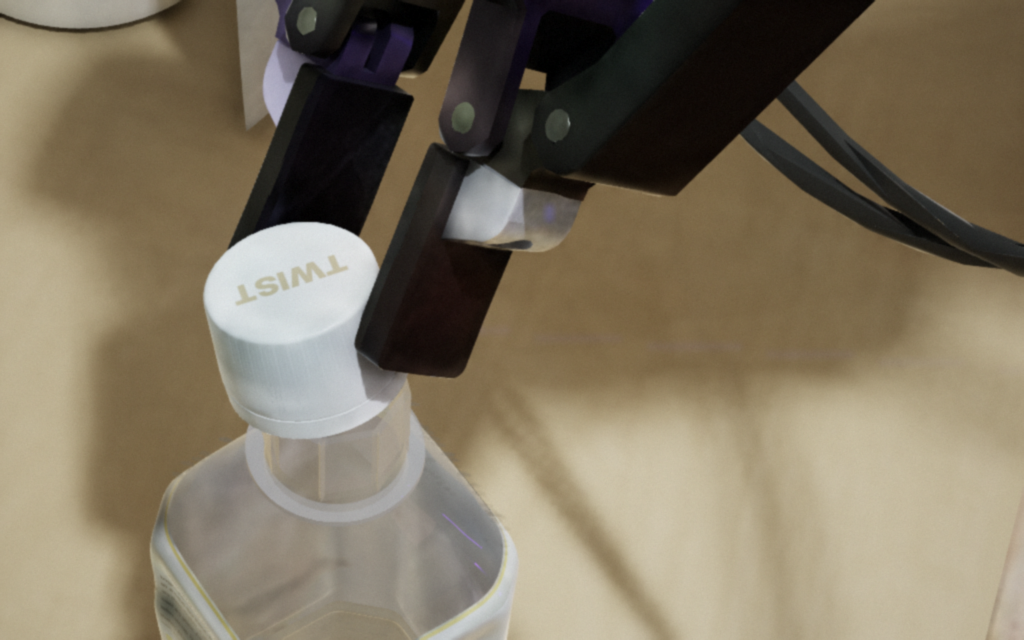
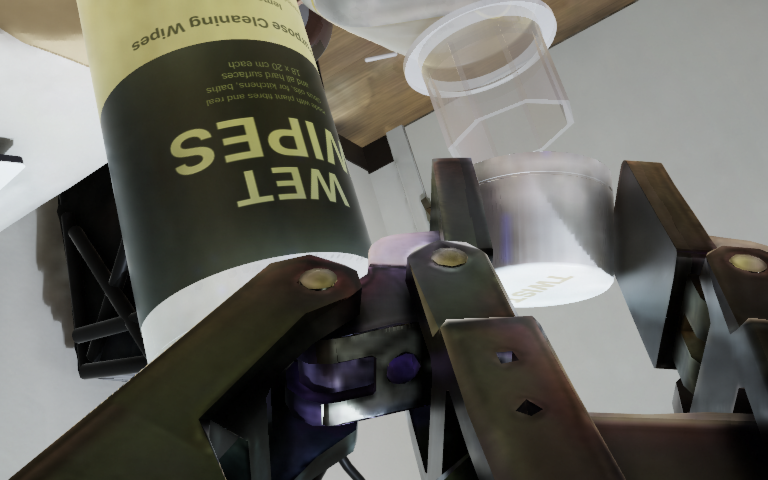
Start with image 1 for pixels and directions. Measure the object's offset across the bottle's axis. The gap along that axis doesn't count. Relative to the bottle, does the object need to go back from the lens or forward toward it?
Back from the lens, 3.8 mm.
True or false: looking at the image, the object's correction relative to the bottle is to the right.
True
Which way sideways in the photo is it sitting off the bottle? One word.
left
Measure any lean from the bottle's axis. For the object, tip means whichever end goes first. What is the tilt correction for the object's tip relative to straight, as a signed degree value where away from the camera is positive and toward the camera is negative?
+10.0°
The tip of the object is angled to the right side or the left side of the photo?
It is angled to the right side.
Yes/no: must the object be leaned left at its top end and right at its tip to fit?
no
